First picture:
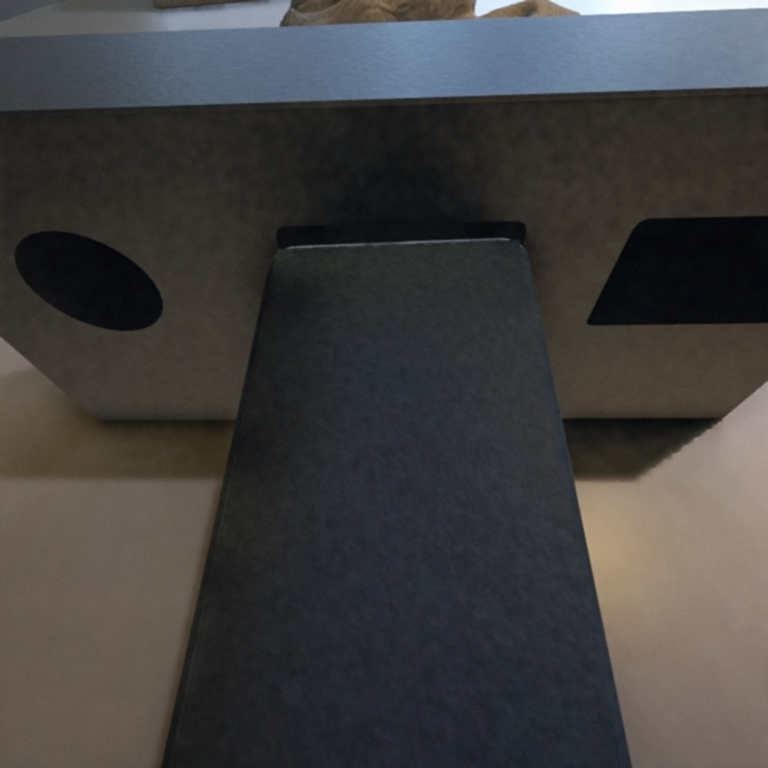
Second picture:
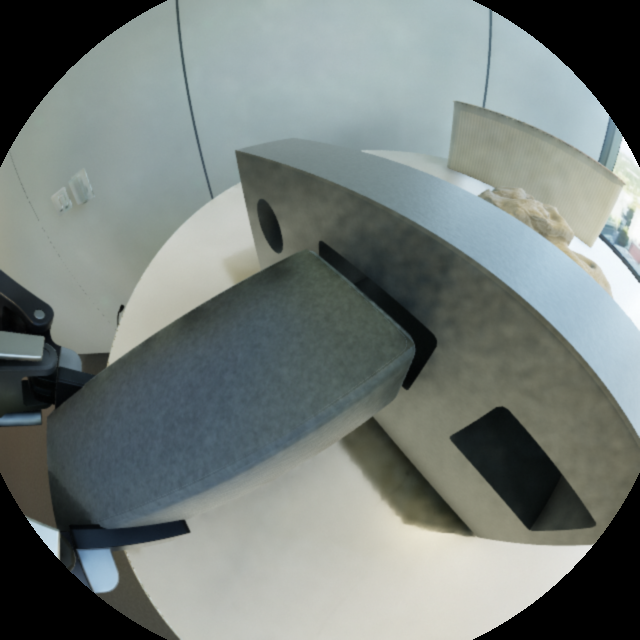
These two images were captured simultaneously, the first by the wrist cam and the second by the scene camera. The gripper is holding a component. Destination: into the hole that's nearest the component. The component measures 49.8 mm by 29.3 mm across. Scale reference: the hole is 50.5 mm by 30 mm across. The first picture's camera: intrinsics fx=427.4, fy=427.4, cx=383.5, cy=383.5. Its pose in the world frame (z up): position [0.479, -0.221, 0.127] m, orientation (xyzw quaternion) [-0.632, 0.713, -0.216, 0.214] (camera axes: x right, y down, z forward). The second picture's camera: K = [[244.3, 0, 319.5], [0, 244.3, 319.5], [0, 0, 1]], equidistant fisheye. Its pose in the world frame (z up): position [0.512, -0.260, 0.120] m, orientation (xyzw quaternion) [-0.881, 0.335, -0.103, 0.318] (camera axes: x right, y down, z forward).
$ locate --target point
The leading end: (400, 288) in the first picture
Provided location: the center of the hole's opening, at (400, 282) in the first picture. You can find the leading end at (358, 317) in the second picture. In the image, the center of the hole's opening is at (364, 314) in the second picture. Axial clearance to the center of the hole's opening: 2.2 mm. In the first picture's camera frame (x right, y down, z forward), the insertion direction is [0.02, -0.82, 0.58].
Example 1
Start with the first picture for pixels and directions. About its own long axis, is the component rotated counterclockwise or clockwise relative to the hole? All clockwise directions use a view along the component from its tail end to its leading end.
Counterclockwise
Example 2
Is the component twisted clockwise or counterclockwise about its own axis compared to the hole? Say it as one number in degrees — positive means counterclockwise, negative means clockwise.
+2
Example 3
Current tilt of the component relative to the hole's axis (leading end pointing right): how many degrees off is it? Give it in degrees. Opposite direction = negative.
+1
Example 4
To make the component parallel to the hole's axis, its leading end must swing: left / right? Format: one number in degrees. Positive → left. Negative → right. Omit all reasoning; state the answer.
+1
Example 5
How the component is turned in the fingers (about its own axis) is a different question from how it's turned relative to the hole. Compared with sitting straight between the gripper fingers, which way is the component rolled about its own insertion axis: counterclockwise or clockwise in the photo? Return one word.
counterclockwise
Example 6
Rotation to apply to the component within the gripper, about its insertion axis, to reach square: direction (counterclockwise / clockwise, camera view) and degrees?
clockwise, 2°
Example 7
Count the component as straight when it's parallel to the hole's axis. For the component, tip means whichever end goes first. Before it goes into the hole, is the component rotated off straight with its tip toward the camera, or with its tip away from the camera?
It's rotated with its tip toward the camera.
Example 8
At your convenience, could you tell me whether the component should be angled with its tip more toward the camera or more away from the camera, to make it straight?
Away
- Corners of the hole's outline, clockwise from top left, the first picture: (273, 226), (529, 220), (500, 326), (301, 329)
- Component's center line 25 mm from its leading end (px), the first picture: (399, 386)
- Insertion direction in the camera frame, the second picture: [0.83, -0.45, 0.33]
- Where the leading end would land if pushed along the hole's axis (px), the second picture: (364, 313)
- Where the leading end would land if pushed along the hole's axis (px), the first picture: (400, 282)
